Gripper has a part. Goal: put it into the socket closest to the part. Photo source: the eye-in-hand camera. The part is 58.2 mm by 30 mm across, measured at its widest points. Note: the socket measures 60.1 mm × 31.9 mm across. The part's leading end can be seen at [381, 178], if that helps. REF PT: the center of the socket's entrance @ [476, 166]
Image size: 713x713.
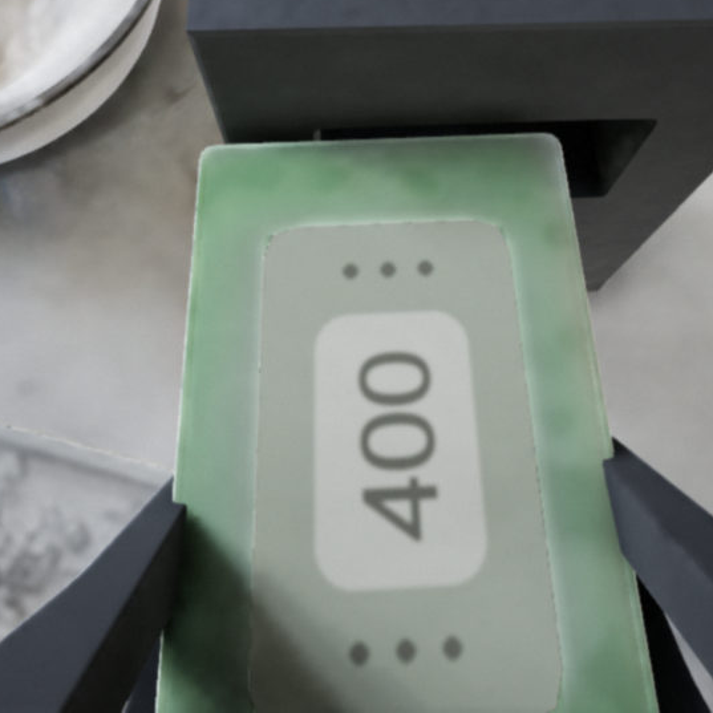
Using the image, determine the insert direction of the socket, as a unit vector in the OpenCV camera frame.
[-0.06, -0.91, 0.42]
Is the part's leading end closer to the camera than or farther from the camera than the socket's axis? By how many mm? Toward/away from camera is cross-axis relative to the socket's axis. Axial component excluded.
7.6 mm closer
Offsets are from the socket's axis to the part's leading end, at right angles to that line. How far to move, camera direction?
7.6 mm away from the camera.
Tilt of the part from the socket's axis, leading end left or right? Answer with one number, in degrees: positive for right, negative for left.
1
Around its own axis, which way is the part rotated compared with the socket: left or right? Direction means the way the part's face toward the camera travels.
left
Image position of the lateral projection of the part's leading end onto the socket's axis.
[478, 187]
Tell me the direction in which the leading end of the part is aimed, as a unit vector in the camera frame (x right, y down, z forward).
[-0.05, -0.90, 0.44]
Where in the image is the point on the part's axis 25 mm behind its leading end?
[387, 312]
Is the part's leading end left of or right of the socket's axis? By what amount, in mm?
17.6 mm left
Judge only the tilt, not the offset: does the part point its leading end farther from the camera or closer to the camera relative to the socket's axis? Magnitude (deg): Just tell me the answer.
1° farther
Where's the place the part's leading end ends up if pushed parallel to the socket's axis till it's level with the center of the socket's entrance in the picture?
[380, 156]
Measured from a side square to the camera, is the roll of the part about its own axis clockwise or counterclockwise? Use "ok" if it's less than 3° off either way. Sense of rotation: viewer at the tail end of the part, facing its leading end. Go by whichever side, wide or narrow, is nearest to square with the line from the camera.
ok
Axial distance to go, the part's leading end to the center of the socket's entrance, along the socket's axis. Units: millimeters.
4.4 mm
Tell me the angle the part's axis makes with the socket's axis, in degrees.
1
